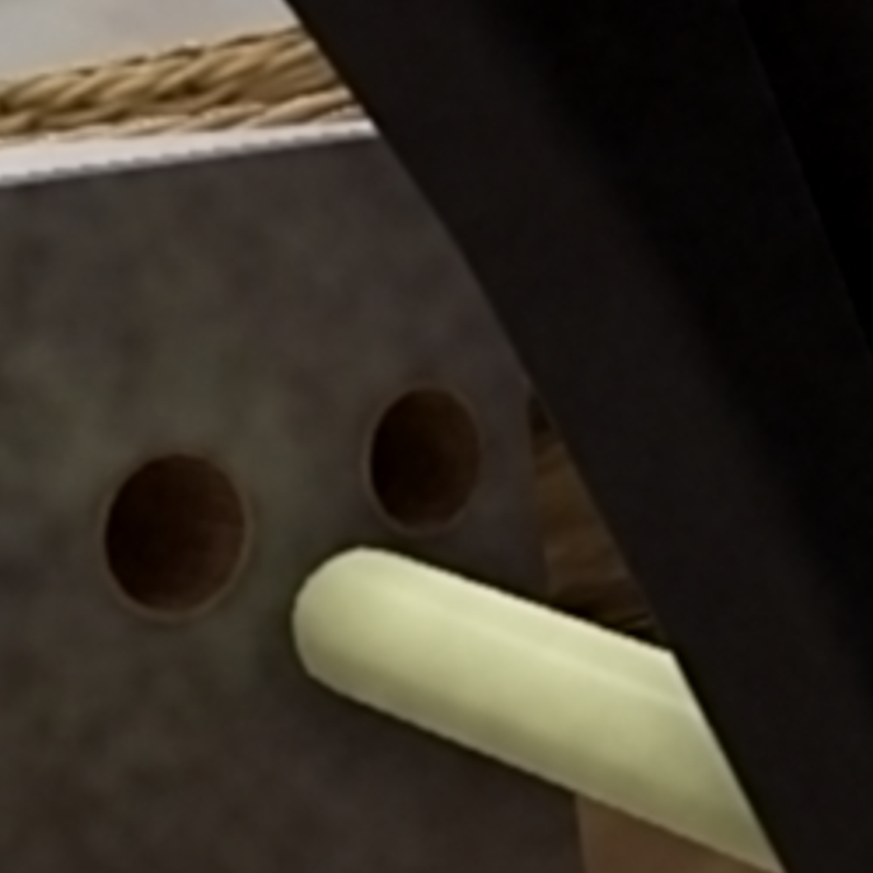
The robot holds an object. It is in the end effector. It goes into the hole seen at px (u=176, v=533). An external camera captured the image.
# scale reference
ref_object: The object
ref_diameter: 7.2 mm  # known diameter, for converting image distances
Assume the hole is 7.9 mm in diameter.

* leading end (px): (332, 609)
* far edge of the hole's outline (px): (243, 546)
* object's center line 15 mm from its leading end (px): (529, 686)
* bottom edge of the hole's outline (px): (159, 612)
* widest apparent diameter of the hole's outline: 160 px
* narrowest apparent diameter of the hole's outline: 138 px
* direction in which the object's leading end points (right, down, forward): [-0.75, -0.20, 0.63]
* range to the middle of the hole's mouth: 9.7 cm
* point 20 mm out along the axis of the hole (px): (437, 580)
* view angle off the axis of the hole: 33°
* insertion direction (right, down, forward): [-0.75, -0.09, 0.66]
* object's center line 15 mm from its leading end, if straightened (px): (528, 650)
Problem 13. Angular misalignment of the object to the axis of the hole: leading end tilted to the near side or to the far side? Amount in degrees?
near side, 2°
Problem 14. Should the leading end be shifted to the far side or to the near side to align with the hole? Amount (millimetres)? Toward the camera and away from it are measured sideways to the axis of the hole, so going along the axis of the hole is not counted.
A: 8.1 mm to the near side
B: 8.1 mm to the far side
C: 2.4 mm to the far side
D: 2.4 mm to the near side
A
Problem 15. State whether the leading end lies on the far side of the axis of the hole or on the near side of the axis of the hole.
far side
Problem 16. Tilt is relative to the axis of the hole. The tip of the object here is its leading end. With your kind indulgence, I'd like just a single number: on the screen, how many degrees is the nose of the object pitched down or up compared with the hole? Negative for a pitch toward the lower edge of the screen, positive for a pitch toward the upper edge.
+6°
